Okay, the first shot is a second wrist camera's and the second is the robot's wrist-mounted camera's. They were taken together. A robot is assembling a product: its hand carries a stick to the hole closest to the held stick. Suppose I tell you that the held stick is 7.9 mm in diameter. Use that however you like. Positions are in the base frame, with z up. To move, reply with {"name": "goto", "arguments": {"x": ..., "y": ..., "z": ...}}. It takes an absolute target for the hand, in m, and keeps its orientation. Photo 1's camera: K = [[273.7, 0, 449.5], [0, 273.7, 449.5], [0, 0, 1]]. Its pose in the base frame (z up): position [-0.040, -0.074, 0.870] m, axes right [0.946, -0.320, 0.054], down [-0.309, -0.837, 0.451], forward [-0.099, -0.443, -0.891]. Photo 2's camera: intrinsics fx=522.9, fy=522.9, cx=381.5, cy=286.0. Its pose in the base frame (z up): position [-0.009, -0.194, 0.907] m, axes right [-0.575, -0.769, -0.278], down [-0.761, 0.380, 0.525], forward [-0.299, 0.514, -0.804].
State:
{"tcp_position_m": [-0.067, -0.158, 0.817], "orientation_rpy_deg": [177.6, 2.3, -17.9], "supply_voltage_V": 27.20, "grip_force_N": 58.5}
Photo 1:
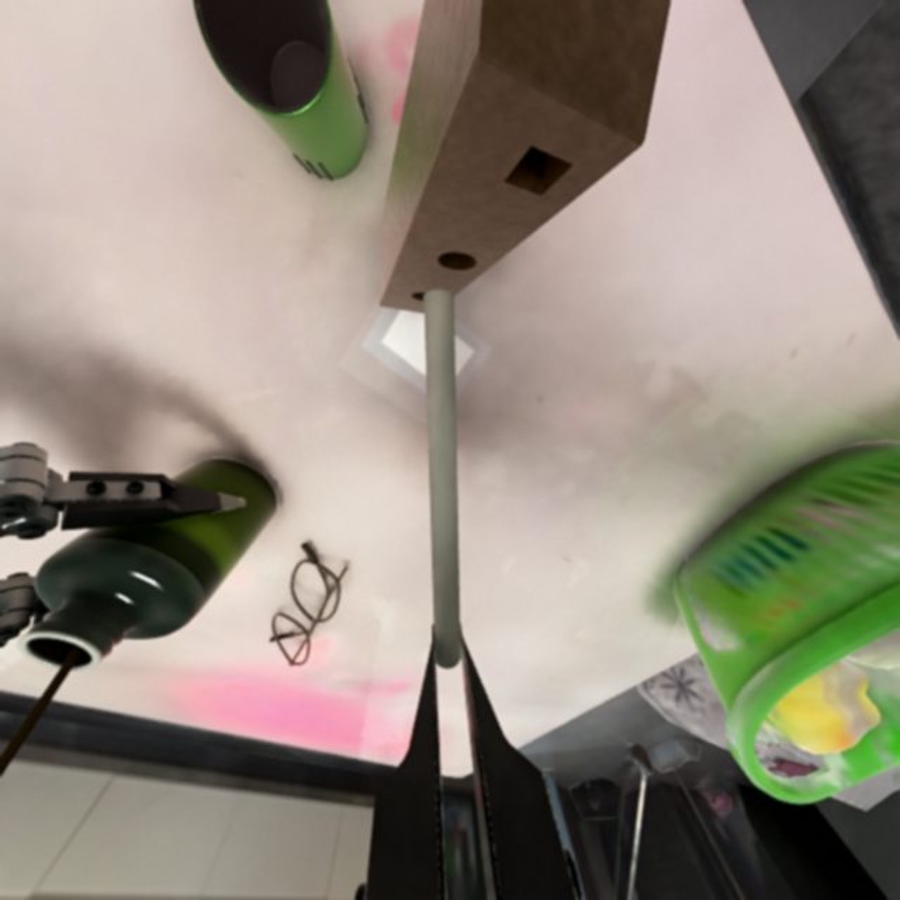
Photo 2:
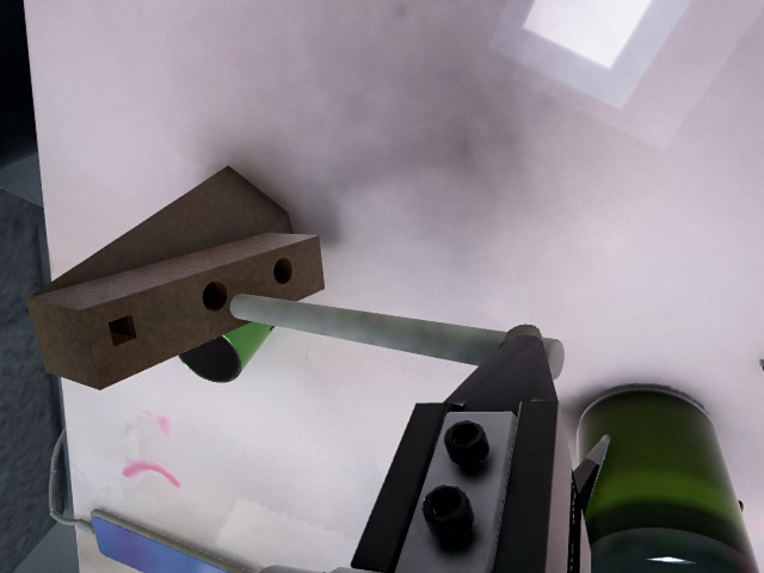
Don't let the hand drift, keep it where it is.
{"name": "goto", "arguments": {"x": -0.067, "y": -0.158, "z": 0.817}}
